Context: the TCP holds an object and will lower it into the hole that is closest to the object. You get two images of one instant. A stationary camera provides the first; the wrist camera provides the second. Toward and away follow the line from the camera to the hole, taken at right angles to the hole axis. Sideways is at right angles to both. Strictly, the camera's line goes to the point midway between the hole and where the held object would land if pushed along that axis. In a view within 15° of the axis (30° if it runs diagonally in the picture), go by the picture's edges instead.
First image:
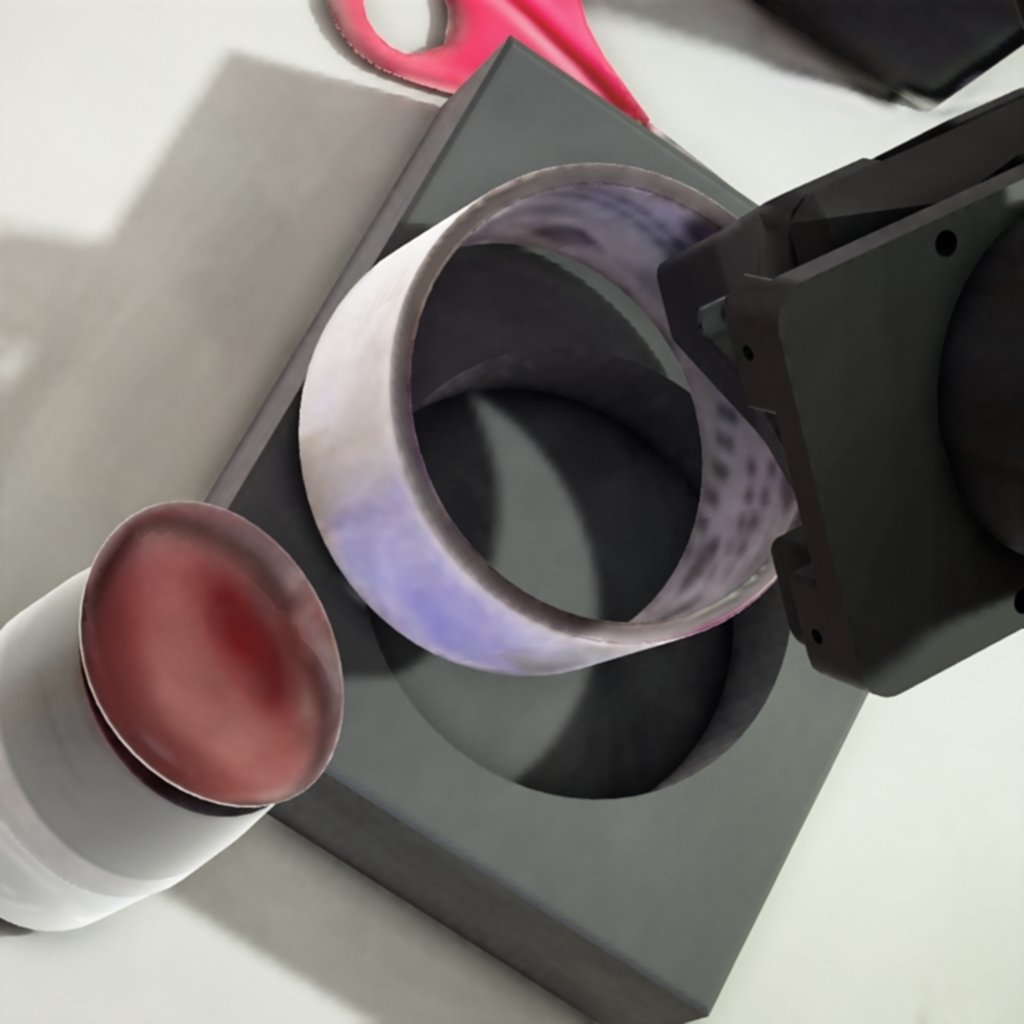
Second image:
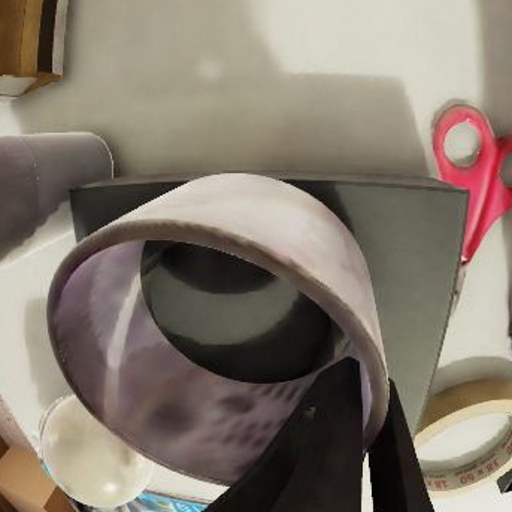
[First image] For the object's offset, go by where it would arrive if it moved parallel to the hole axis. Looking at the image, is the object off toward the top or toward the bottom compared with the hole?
It's off toward the top of the image.
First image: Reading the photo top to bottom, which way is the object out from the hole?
Toward the top
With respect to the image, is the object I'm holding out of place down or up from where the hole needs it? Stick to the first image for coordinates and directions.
up
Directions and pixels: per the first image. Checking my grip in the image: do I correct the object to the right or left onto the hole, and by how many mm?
Right, 14.3 mm
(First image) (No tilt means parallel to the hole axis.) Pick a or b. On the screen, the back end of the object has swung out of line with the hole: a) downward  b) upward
a
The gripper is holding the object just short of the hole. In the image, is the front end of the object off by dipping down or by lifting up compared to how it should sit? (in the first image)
up
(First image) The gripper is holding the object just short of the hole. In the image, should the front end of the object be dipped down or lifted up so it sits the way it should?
down
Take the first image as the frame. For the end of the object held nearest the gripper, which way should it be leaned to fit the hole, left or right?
left
